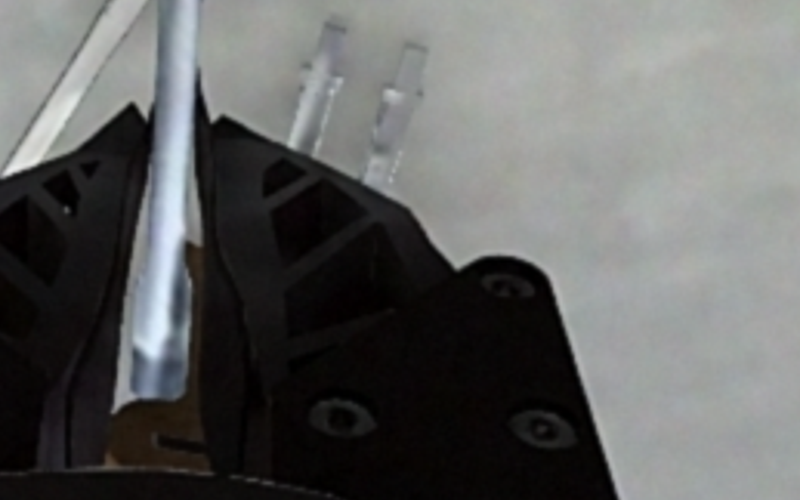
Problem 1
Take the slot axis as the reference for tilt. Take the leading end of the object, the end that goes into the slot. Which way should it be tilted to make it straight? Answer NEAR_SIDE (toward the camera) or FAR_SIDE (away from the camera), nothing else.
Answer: NEAR_SIDE

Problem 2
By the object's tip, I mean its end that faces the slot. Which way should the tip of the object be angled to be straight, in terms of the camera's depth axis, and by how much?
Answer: Toward the camera, 6°

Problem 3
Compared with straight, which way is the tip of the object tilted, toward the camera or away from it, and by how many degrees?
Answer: Away from the camera, 6°

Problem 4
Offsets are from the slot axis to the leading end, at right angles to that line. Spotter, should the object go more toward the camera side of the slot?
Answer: Yes

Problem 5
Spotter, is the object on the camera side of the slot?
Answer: No

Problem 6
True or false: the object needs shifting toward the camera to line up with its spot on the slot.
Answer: True

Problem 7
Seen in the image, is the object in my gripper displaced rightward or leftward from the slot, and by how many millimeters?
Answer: Leftward, 6.2 mm

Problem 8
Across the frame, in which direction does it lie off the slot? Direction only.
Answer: left

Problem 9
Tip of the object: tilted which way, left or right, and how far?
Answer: 8° to the right

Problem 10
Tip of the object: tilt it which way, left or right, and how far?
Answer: 8° to the left
